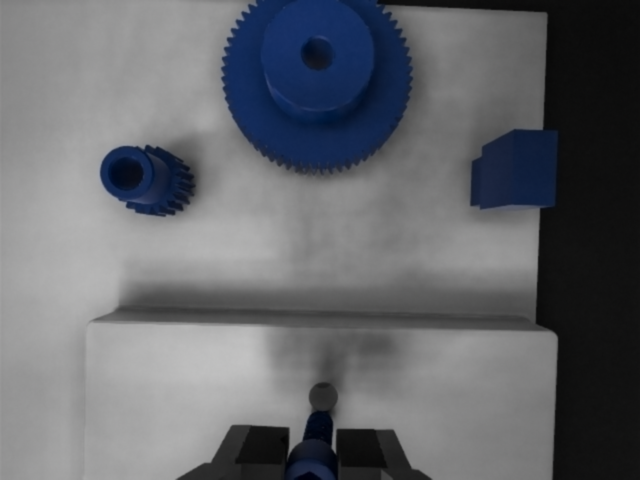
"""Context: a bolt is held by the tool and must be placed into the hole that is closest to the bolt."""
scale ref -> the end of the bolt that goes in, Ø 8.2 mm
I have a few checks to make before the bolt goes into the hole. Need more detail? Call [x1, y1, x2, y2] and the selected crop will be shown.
[250, 340, 390, 480]
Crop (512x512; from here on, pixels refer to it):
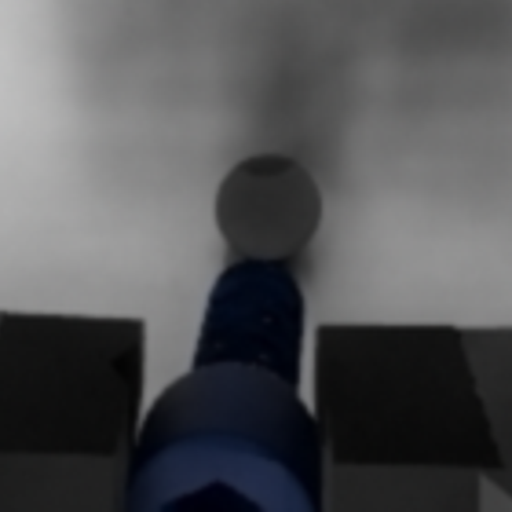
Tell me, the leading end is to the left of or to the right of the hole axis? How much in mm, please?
1.4 mm left
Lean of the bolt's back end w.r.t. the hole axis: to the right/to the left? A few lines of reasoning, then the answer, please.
Leading end at (256, 305)
20 mm back along its center line: (231, 460)
If it were straight, that would be at (262, 493)
The difference has a component of 29.8 px to the left
At about 14.91 px/mm, that's 29.8 / 14.91 = 2.0 mm
Its back end leans asin(2.0 / 20) = 6° that way, so its leading end points to the right
Answer: left
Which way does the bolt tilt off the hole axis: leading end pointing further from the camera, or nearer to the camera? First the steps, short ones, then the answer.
Leading end at (256, 305)
20 mm back along its center line: (231, 460)
If it were straight, that would be at (262, 493)
The difference has a component of 32.7 px nearer to the camera
At about 14.74 px/mm, that's 32.7 / 14.74 = 2.2 mm
Its back end leans asin(2.2 / 20) = 6° that way, so its leading end points further from the camera
Answer: further
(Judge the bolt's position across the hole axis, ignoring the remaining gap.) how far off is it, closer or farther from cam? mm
farther, 7.6 mm
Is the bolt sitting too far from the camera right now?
Yes
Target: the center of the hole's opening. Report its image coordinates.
(268, 207)
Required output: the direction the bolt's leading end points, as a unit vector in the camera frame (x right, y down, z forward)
[0.08, 0.09, 0.99]
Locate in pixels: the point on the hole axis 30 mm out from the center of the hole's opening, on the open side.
(285, 481)
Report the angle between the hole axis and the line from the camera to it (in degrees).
29
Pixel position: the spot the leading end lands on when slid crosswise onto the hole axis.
(269, 216)
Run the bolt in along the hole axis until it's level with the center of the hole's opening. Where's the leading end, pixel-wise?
(256, 296)
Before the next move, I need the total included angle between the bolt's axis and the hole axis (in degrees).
9
